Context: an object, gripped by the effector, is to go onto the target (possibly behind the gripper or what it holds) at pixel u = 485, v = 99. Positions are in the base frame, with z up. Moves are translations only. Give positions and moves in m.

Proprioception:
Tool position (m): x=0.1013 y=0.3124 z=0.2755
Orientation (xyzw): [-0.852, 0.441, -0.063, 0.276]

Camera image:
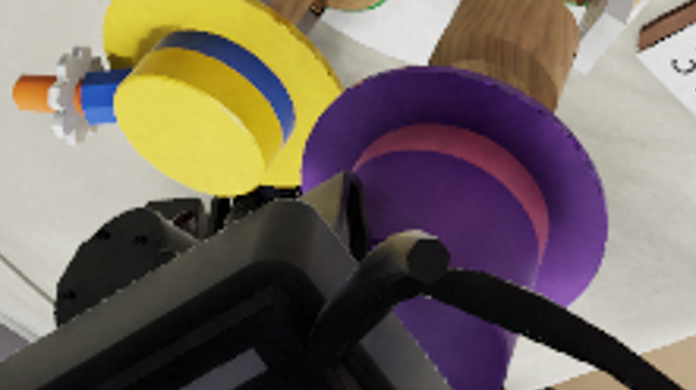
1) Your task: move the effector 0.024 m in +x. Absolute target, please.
x=0.1253 y=0.3124 z=0.2755
